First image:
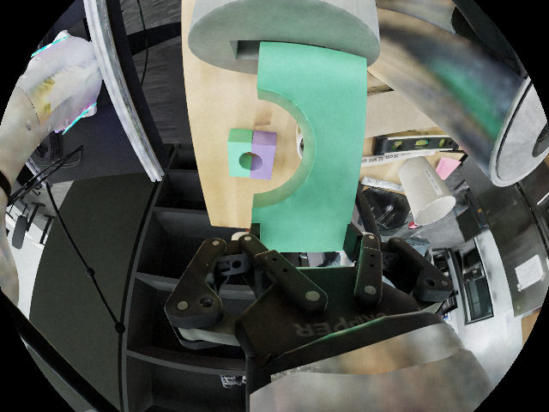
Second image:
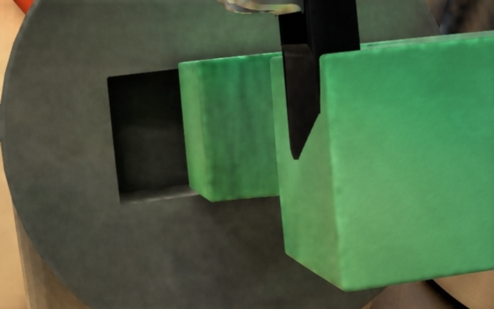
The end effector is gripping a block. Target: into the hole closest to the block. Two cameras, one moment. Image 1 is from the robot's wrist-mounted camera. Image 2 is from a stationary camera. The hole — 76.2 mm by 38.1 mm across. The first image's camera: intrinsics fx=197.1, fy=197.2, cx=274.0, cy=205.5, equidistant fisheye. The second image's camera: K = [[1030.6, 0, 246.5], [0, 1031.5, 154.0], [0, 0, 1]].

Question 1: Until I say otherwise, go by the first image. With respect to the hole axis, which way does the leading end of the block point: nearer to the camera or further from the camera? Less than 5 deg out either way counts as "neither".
neither

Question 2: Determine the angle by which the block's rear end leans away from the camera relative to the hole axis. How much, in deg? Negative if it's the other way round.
-1

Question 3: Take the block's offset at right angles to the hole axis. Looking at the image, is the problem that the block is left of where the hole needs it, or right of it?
It's right of it.

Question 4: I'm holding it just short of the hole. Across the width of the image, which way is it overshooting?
To the right.

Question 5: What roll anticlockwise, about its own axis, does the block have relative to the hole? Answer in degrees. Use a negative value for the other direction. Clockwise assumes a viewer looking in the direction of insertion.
0

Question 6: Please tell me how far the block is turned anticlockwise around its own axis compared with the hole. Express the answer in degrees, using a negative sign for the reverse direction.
0
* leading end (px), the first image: (310, 55)
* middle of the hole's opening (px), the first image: (283, 52)
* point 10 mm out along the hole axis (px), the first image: (282, 63)
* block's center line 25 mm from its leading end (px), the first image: (309, 85)
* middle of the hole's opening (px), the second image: (239, 125)
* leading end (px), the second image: (305, 111)
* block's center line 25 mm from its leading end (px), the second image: (329, 114)
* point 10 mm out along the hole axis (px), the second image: (247, 127)
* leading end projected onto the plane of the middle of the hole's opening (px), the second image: (303, 111)
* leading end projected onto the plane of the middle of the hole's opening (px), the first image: (310, 54)
